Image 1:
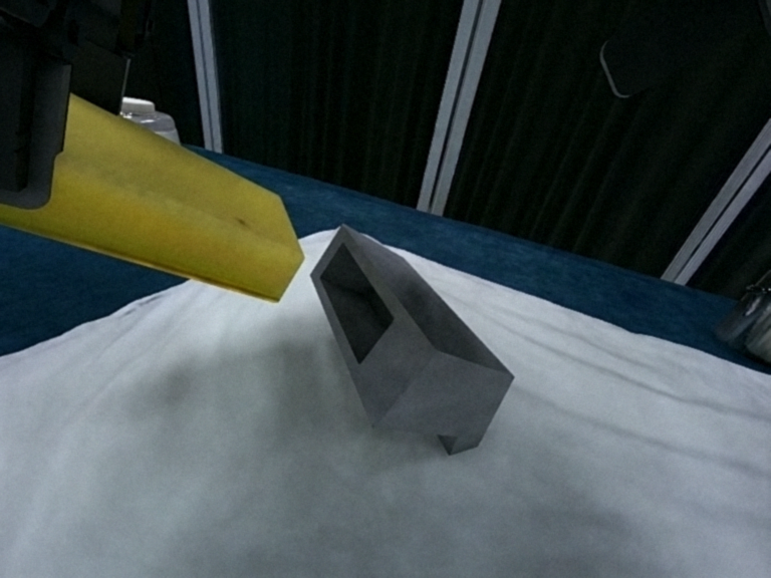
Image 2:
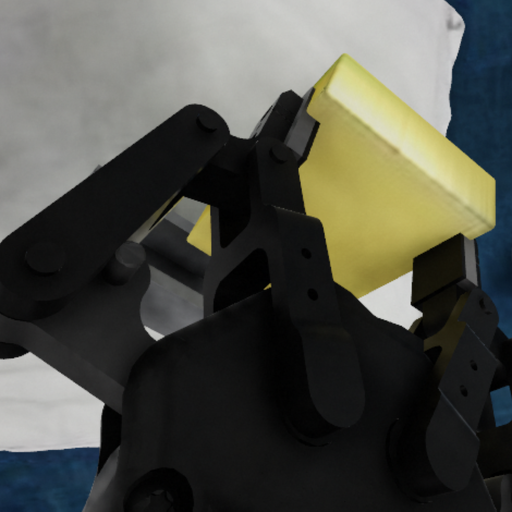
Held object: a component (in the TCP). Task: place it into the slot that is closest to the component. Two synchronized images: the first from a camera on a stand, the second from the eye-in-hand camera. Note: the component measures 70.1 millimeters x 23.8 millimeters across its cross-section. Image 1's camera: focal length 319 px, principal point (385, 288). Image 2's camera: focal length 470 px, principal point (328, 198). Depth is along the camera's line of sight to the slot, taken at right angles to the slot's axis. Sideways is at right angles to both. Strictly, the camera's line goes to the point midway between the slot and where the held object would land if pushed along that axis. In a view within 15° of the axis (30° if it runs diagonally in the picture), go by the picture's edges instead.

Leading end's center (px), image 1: (279, 242)
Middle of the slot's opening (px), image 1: (349, 294)
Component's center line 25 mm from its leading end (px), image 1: (225, 220)
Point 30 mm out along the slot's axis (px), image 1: (294, 271)
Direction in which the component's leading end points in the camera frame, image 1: [0.73, 0.30, 0.61]
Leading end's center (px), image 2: (261, 263)
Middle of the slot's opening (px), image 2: (190, 260)
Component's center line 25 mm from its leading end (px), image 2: (290, 241)
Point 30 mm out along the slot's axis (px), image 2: (216, 237)
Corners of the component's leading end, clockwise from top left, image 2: (208, 202), (327, 281), (314, 322), (184, 241)
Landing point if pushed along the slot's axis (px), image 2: (229, 286)
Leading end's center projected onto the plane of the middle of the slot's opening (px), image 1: (337, 268)

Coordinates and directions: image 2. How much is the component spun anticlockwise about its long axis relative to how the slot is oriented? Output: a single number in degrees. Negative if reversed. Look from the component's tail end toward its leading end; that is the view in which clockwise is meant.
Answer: -1

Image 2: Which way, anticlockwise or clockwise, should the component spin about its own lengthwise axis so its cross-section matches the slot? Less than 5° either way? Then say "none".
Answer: none

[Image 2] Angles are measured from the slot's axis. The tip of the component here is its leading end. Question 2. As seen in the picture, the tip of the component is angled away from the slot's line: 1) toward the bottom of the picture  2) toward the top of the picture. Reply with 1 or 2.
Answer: 1

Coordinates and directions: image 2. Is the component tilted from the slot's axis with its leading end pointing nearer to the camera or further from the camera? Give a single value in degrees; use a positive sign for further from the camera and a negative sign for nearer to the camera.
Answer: -1

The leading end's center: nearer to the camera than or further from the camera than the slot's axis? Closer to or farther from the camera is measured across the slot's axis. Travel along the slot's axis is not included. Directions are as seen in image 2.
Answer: Further

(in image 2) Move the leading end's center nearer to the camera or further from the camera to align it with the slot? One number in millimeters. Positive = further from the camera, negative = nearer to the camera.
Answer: -7.9
